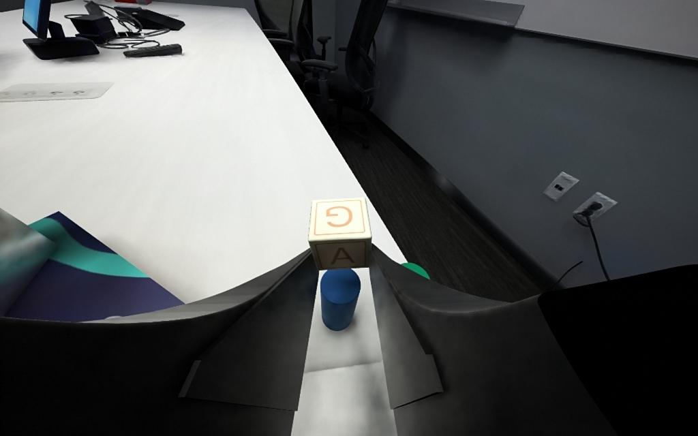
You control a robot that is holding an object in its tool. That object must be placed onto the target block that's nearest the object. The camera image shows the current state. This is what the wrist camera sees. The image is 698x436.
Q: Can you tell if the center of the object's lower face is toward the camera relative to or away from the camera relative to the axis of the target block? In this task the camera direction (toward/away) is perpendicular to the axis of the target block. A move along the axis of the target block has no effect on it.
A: away
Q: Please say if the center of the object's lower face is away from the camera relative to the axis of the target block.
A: yes
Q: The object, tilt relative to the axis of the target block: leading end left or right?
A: right
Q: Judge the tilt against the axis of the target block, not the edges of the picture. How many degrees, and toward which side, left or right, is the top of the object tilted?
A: 6 degrees, left
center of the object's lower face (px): (343, 249)
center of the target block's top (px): (340, 283)
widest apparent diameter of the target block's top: 41 px
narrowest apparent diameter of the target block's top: 38 px
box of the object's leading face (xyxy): [317, 229, 370, 271]
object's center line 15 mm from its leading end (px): (341, 233)
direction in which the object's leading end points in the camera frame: [0.02, 0.67, 0.74]
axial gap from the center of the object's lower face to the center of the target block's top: 33 mm
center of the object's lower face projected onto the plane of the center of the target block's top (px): (340, 275)
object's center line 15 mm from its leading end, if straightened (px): (344, 233)
